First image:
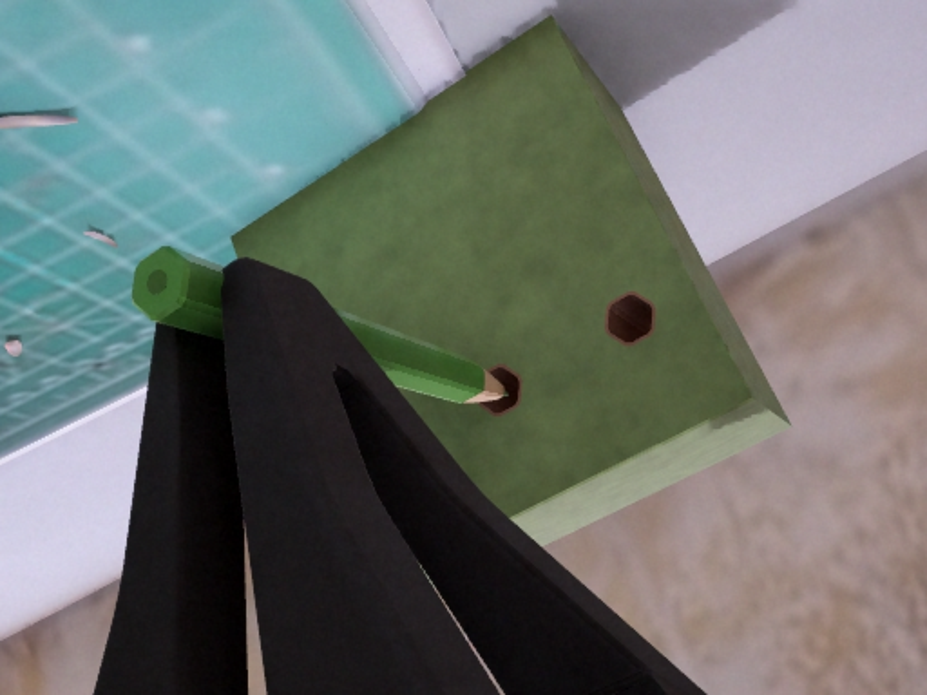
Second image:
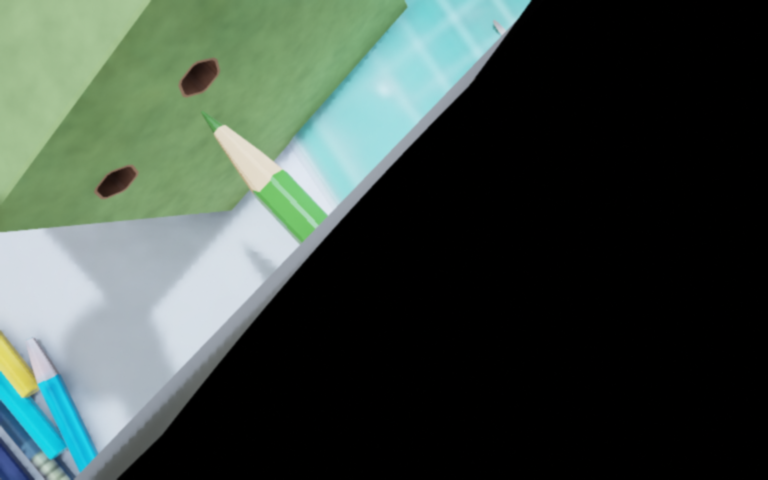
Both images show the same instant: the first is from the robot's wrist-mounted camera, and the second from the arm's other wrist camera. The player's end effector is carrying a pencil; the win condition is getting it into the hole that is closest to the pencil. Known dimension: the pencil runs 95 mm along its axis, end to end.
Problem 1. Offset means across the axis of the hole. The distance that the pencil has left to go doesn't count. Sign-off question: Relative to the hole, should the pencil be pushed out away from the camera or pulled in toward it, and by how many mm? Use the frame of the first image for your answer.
Out away from the camera, 5.1 mm

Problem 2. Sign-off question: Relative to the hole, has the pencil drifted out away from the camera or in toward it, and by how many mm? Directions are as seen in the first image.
In toward the camera, 5.1 mm
